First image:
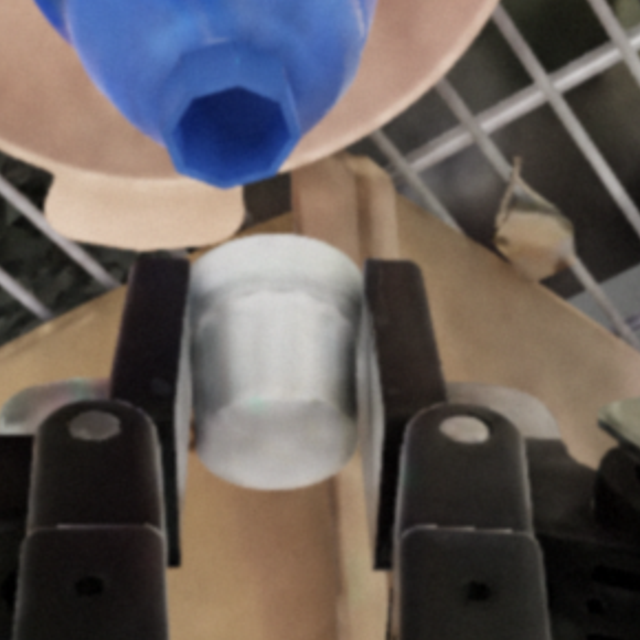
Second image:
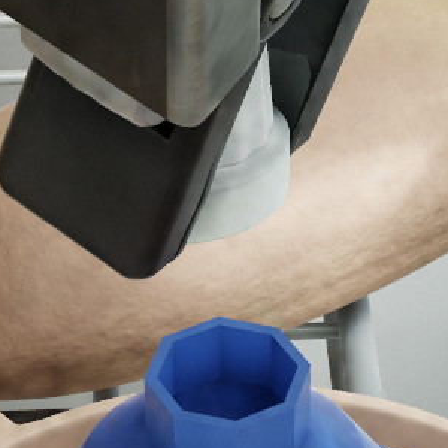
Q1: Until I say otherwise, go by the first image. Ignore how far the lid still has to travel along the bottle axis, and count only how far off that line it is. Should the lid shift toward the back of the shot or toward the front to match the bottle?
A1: Toward the front

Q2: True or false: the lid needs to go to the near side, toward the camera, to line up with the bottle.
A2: True

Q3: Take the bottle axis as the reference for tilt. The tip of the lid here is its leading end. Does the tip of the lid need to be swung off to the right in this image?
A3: No.

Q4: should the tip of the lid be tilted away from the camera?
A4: yes

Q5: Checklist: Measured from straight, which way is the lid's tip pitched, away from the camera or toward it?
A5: The tip is pitched 5° toward the camera.

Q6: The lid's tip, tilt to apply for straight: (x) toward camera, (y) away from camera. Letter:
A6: y

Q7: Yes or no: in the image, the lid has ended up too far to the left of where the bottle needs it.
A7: No
